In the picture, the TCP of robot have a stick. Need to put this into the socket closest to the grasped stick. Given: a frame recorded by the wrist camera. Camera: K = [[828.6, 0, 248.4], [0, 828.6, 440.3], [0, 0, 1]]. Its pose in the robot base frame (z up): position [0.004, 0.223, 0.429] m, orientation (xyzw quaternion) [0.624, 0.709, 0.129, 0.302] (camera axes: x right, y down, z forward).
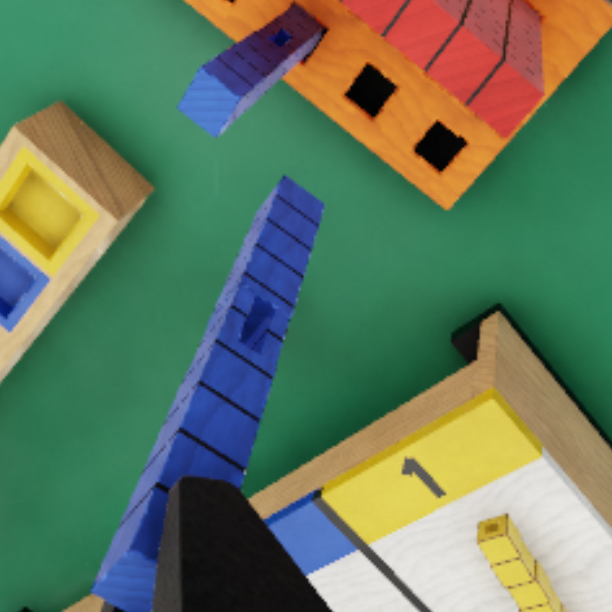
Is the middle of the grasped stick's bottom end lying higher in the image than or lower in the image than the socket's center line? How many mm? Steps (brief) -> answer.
Leading end at (290, 208), socket at (370, 91)
Gap along the axis ≈ 132.7 mm
Pushed straight in, it lands at (365, 96)
Its miss has a component of 5.7 px toward the bottom of the picture
Scale that way ≈ 2.62 px/mm
Offset = 5.7 / 2.62 = 2.2 mm
Final answer: 2.2 mm lower
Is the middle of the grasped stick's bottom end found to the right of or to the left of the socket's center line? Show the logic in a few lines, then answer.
Leading end at (290, 208), socket at (370, 91)
Gap along the axis ≈ 132.7 mm
Pushed straight in, it lands at (365, 96)
Its miss has a component of 4.3 px to the left
Scale that way ≈ 2.47 px/mm
Offset = 4.3 / 2.47 = 1.7 mm
Final answer: left
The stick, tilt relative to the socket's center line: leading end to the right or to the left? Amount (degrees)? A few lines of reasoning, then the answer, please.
Leading end at (290, 208)
50 mm back along its center line: (257, 298)
If it were straight, that would be at (241, 281)
The difference has a component of 15.7 px to the right
At about 4.17 px/mm, that's 15.7 / 4.17 = 3.8 mm
Its tail end leans asin(3.8 / 50) = 4° that way, so its leading end points to the left
Final answer: 4 deg left
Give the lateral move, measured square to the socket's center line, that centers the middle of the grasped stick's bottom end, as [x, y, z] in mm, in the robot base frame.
[-2.2, 1.7, 0.0]
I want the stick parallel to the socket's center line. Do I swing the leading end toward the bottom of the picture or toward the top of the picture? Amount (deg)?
4 deg down
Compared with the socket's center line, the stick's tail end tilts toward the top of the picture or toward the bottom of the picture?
down
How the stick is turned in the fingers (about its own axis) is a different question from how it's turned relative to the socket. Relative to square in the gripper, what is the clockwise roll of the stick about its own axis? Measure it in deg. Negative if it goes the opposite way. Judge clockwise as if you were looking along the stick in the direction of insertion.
1
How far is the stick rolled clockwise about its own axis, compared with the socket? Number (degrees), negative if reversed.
1
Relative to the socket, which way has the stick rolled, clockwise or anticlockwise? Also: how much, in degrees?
1 deg clockwise
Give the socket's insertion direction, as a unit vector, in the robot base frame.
[0.00, 0.00, -1.00]
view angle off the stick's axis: 25 deg
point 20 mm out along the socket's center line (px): (362, 103)
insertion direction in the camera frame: [0.27, -0.56, 0.78]
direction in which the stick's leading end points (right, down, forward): [0.19, -0.63, 0.75]
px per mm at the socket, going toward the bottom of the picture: 2.6
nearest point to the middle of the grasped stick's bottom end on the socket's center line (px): (297, 201)
